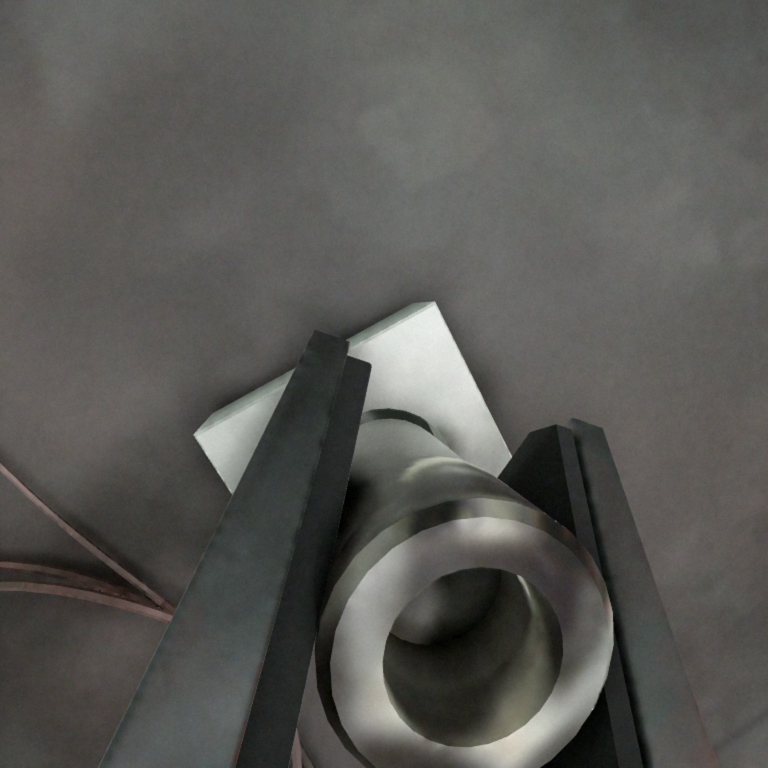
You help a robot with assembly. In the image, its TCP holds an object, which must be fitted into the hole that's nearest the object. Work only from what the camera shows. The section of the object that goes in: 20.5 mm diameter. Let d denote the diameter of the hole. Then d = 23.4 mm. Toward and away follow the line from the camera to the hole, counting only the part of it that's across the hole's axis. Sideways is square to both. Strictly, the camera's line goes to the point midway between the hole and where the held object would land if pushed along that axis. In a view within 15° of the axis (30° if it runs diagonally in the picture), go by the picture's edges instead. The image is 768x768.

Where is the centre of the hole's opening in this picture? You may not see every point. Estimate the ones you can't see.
[383, 480]

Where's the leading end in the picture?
[388, 483]

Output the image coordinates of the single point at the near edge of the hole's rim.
[353, 415]

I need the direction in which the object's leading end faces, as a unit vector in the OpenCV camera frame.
[-0.14, -0.07, 0.99]

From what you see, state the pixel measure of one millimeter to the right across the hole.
6.3

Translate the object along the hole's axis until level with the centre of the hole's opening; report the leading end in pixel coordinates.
[386, 480]

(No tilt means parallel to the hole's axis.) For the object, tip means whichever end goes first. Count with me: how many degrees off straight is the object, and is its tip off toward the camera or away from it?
4 degrees, away from the camera.
